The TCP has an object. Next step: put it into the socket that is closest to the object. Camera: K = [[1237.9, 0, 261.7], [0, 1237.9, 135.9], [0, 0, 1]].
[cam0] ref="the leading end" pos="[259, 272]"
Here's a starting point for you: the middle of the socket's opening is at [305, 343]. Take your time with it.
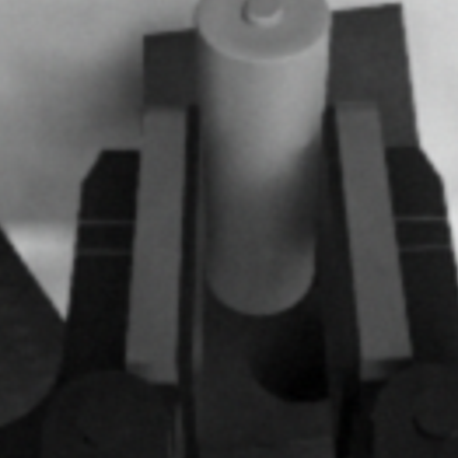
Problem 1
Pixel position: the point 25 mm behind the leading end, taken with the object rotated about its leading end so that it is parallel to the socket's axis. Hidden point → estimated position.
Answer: [227, 182]
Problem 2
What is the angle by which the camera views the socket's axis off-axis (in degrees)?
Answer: 24°
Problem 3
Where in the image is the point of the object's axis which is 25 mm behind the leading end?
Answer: [260, 157]
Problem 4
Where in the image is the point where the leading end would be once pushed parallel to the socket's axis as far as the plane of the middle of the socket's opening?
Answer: [270, 302]
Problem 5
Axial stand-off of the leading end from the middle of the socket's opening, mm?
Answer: 10 mm
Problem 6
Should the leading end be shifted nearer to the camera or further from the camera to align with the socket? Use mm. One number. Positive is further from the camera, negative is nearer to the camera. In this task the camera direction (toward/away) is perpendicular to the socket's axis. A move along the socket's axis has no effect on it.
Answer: -8
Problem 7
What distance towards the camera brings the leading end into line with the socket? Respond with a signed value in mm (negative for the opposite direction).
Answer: 8
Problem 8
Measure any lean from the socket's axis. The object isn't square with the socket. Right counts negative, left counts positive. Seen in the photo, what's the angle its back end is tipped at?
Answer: -11°
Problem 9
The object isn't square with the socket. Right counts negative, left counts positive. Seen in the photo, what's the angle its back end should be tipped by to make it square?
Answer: 11°
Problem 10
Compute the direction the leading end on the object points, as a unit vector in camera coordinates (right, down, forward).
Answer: [-0.01, 0.65, 0.76]
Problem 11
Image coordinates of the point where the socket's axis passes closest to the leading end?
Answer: [296, 314]
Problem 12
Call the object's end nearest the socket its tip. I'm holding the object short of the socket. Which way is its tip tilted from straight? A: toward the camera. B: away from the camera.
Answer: A
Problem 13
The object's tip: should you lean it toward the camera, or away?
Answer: away
